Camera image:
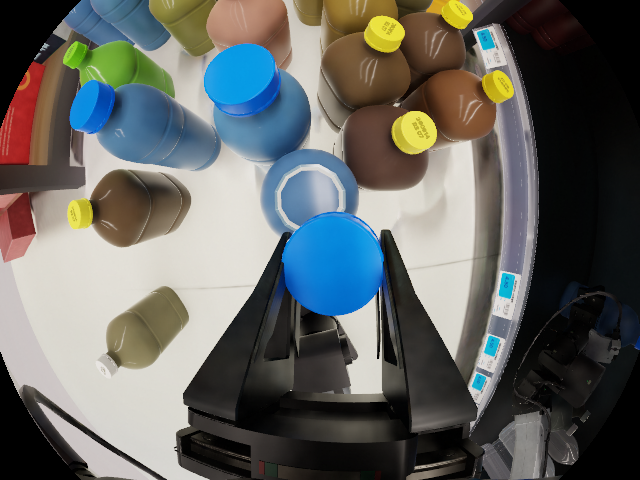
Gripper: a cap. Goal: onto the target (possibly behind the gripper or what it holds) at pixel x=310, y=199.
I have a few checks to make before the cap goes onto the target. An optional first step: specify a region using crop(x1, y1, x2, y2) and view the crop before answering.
crop(230, 90, 520, 380)
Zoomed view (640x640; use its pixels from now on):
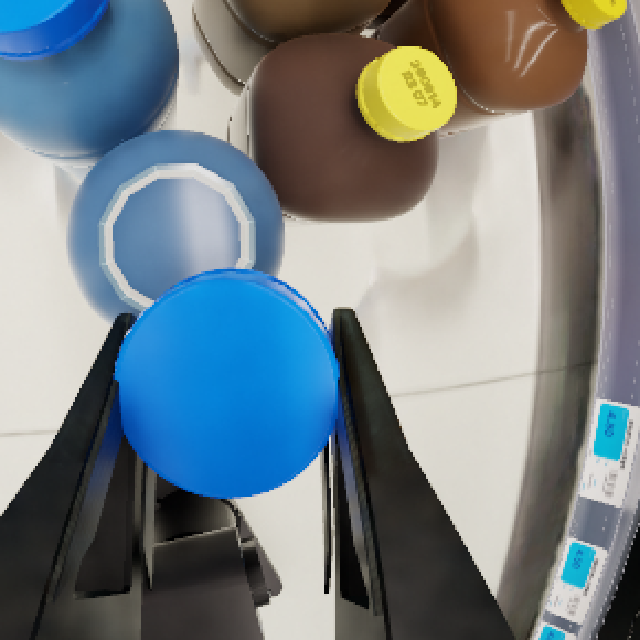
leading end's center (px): [232, 371]
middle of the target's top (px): [176, 242]
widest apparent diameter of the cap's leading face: 203 px
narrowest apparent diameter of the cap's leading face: 197 px
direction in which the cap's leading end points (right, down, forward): [0.14, -0.15, 0.98]
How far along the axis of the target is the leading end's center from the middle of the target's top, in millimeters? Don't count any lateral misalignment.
Hard to tell from nearly end-on: roughly 10 to 23 mm. A look from the side would help.
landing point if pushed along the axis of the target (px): [226, 357]
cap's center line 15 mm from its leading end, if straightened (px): [241, 393]
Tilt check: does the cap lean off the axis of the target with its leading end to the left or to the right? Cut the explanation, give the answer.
right
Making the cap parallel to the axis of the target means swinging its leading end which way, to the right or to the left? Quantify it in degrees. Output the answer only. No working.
left, 11°
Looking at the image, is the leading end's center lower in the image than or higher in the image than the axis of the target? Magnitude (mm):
lower, 27 mm
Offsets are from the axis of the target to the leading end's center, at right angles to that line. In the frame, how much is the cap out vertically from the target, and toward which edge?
27 mm, toward the bottom edge
